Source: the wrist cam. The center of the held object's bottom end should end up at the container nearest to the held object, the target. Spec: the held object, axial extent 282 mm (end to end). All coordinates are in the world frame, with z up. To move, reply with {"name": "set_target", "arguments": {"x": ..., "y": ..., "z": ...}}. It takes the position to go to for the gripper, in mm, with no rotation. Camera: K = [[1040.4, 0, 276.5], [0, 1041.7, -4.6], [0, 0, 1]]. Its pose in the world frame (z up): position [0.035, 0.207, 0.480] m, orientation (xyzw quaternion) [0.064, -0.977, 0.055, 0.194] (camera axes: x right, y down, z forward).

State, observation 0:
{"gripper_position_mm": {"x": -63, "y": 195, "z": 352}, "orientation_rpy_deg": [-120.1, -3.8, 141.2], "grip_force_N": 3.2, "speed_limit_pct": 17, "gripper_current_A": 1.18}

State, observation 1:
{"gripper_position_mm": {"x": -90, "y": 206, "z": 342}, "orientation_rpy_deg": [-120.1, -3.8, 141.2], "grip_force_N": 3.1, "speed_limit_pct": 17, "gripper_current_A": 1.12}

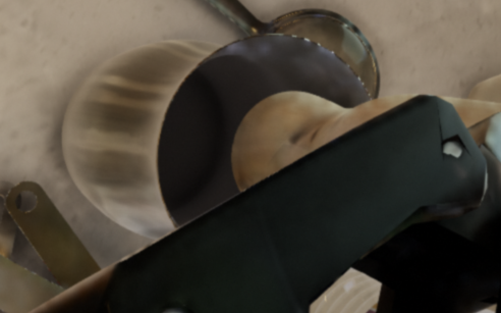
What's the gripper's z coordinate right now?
342

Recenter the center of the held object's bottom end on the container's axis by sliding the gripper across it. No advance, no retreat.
{"name": "set_target", "arguments": {"x": -85, "y": 206, "z": 342}}

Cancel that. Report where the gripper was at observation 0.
{"x": -63, "y": 195, "z": 352}

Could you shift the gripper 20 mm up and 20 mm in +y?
{"name": "set_target", "arguments": {"x": -90, "y": 226, "z": 362}}
